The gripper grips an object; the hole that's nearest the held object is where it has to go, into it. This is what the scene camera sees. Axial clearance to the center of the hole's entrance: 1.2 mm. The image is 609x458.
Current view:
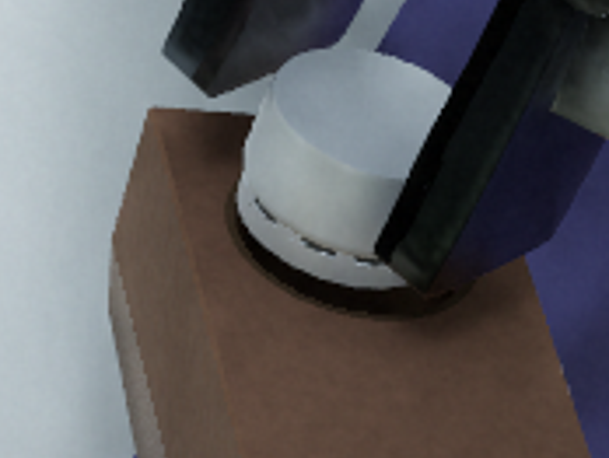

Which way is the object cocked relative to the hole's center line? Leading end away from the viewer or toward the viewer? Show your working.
If it were straight, the object would be seen about 54° from end-on
It's seen about 56° from end-on
Its back end leans 56 - 54 = 2° away from the viewer, so its leading end points toward the viewer
Final answer: Toward
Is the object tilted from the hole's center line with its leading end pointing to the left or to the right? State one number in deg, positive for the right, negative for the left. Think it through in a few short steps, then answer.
Leading end at [339, 222]
10 mm back along its center line: [368, 140]
If it were straight, that would be at [364, 142]
The difference has a component of 3.6 px to the right
At about 10.47 px/mm, that's 3.6 / 10.47 = 0.3 mm
Its back end leans asin(0.3 / 10) = 2° that way, so its leading end points to the left
Final answer: -2
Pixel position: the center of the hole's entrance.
[352, 235]
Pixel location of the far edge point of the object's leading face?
[356, 166]
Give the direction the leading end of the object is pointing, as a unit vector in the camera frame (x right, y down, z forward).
[-0.26, 0.79, 0.55]
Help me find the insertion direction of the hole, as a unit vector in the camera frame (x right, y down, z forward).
[-0.22, 0.78, 0.58]
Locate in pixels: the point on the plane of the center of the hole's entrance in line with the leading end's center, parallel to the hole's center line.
[336, 231]
